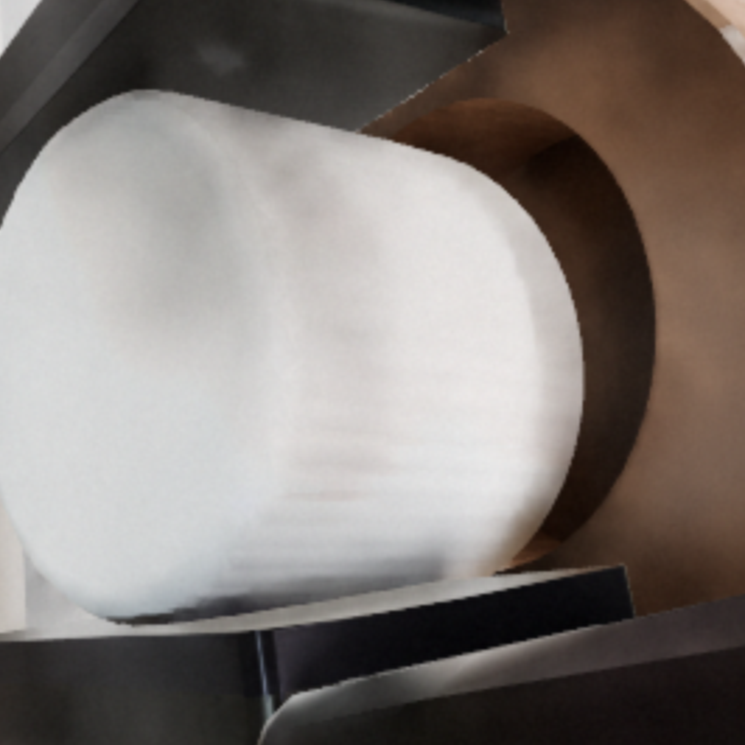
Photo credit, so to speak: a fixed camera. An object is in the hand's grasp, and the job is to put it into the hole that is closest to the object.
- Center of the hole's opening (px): [447, 331]
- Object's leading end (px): [378, 371]
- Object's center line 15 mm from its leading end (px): [209, 368]
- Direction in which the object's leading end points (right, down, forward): [0.80, 0.07, 0.60]
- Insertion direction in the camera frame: [0.88, 0.06, 0.47]
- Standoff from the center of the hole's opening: 3.5 mm
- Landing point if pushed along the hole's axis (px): [417, 371]
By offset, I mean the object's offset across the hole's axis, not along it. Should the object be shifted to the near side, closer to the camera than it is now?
Yes
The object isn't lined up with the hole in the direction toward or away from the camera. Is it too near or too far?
Too far
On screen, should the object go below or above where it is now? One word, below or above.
above
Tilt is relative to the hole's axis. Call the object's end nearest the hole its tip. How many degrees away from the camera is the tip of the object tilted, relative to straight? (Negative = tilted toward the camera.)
8°
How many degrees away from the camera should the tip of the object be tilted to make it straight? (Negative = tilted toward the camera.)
-8°
